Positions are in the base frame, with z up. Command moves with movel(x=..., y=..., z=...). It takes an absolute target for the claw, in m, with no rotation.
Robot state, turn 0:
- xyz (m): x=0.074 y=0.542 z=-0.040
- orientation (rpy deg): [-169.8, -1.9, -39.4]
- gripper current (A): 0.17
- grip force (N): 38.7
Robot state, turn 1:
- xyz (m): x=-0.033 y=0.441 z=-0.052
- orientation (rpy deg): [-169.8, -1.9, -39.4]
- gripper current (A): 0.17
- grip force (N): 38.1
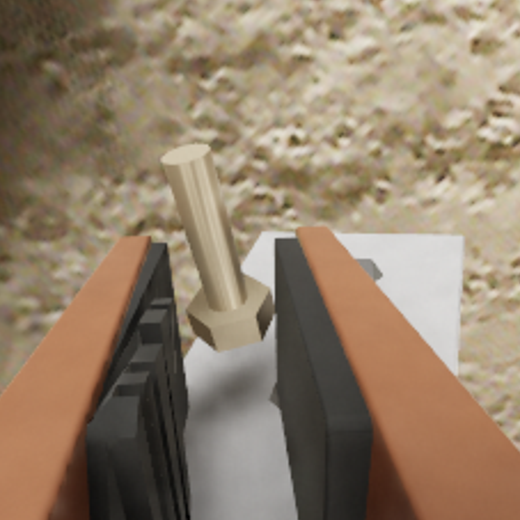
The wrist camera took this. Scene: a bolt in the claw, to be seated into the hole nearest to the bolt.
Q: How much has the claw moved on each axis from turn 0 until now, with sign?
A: x=-0.107 y=-0.101 z=-0.012
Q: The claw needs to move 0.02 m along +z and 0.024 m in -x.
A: movel(x=-0.057, y=0.441, z=-0.032)
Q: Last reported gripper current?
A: 0.17 A
